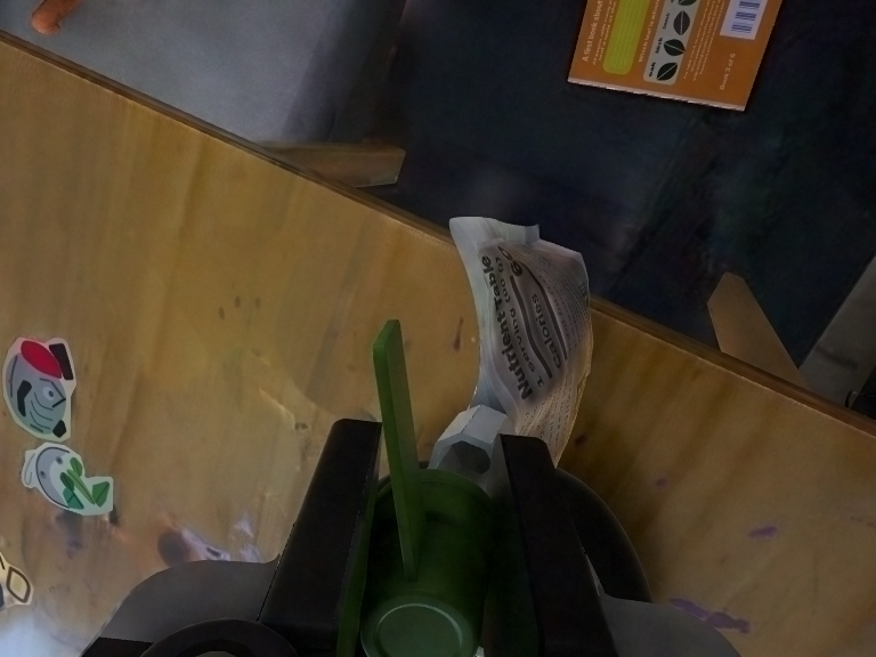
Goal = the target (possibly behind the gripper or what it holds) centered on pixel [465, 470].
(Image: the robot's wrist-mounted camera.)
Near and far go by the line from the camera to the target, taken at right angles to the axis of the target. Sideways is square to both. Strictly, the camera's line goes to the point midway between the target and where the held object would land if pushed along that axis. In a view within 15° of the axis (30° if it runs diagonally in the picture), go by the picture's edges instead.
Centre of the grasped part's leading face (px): (434, 524)
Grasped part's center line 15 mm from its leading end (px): (421, 605)
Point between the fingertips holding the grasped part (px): (434, 491)
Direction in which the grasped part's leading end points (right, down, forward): [0.09, -0.29, 0.95]
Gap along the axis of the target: 13 mm
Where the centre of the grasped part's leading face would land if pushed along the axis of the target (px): (460, 480)
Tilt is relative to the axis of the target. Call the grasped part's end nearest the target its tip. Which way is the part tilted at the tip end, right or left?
Left
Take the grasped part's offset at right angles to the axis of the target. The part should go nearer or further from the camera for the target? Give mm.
Nearer, 2 mm.
